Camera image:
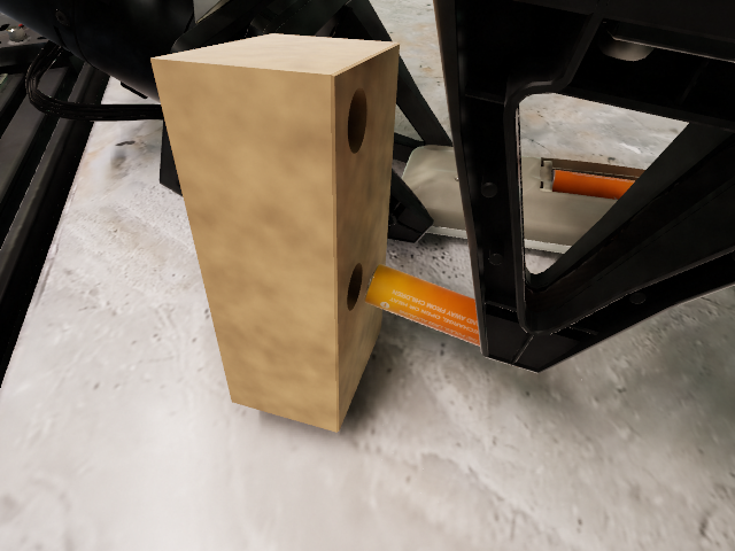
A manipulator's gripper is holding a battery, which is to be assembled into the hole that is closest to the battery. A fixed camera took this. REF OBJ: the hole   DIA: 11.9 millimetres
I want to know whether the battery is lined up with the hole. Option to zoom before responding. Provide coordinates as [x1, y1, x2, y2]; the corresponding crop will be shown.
[330, 160, 550, 380]
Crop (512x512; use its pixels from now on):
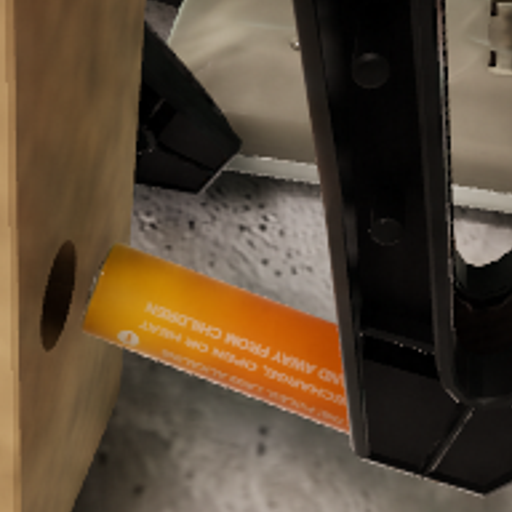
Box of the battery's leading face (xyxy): [76, 239, 110, 329]
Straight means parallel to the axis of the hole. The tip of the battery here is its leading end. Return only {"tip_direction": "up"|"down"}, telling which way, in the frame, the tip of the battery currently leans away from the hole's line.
{"tip_direction": "up"}
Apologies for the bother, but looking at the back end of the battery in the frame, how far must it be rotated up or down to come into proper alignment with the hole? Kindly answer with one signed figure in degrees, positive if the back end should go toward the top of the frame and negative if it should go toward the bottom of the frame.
+9°
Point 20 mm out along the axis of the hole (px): (248, 334)
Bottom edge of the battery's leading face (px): (76, 329)
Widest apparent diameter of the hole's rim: 113 px
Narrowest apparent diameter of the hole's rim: 27 px
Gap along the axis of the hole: 0.3 cm
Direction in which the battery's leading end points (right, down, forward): [-0.93, -0.35, 0.07]
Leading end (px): (93, 284)
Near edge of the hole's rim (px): (44, 293)
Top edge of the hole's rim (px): (70, 239)
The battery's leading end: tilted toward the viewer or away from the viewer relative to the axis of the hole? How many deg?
Toward, 9°
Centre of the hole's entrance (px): (59, 295)
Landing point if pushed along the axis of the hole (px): (67, 279)
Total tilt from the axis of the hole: 13°
